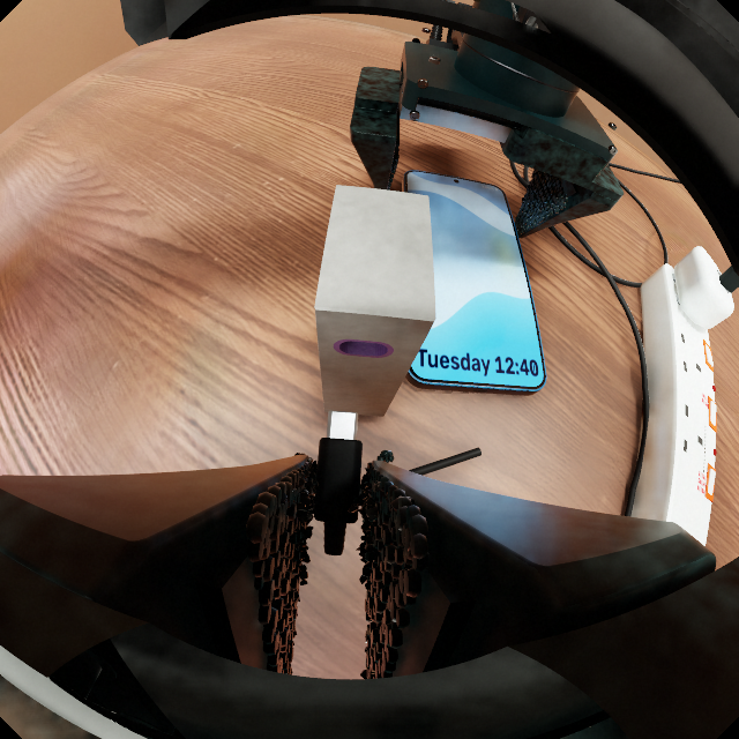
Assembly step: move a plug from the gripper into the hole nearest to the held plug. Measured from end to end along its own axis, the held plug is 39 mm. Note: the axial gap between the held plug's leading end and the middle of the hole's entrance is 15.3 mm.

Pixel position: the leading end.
[343, 411]
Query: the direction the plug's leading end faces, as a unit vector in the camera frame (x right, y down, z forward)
[0.06, -0.96, 0.29]
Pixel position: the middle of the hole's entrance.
[363, 348]
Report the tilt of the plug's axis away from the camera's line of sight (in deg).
81
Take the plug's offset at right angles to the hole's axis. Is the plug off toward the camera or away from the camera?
away from the camera
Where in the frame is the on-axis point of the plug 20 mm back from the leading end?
[338, 485]
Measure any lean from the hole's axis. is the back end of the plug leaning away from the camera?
yes
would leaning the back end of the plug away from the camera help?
no
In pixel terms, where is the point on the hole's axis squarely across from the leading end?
[359, 404]
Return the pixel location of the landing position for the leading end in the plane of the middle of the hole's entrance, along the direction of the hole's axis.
[347, 360]
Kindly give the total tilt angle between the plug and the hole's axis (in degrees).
6
